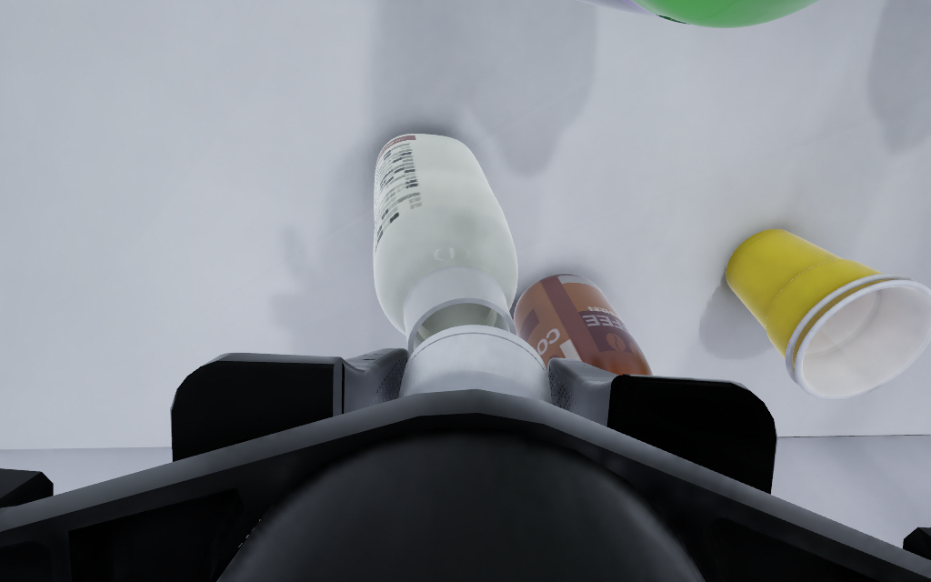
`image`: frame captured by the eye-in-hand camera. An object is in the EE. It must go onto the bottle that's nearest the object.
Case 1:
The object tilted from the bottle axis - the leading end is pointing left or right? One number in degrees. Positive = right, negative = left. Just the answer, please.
11
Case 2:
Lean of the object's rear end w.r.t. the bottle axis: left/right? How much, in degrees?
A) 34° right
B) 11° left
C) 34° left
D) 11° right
B
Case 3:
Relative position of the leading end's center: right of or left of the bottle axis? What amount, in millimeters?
0.8 mm right
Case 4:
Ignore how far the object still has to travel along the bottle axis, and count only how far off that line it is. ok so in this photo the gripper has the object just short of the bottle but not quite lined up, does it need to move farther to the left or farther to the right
farther to the left
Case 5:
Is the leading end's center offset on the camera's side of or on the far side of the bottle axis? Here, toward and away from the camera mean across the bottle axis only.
camera's side
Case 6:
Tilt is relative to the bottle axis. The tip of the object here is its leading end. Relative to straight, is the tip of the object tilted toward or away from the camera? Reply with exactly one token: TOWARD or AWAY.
AWAY
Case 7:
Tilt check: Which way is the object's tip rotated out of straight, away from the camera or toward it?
The tip is rotated 6° away from the camera.
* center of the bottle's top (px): (462, 344)
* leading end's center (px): (475, 387)
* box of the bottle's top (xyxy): [407, 297, 516, 386]
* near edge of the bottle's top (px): (452, 299)
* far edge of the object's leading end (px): (487, 442)
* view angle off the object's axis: 38°
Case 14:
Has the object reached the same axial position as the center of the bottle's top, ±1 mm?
no
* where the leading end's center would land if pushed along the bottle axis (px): (463, 337)
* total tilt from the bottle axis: 12°
